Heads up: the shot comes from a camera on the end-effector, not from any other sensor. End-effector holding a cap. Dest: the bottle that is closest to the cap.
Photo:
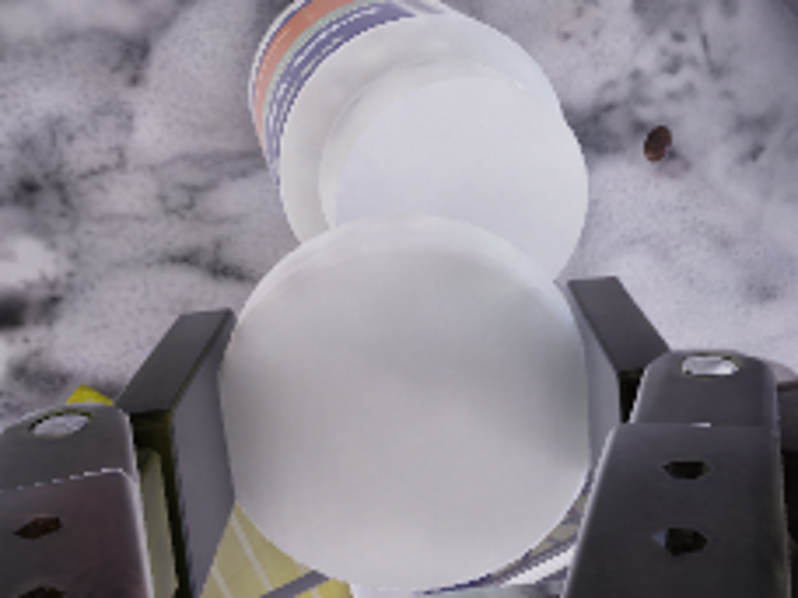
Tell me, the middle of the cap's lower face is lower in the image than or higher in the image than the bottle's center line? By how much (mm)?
lower, 13.5 mm
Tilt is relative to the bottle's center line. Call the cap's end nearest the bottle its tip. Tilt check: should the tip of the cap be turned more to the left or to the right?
left
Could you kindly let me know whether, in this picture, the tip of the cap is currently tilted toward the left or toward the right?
The tip is tilted toward the right.
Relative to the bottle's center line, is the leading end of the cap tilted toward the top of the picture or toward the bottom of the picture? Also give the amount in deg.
0°
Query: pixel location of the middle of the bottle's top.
(465, 206)
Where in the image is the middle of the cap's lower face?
(407, 384)
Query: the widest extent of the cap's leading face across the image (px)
361 px
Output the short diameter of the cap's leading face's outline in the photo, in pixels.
328 px
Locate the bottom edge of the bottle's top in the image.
(465, 328)
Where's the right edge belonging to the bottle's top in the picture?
(589, 196)
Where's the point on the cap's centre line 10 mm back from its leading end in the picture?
(406, 423)
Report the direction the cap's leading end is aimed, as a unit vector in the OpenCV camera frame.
[-0.02, -0.25, 0.97]
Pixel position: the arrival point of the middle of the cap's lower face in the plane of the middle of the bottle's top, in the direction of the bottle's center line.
(367, 297)
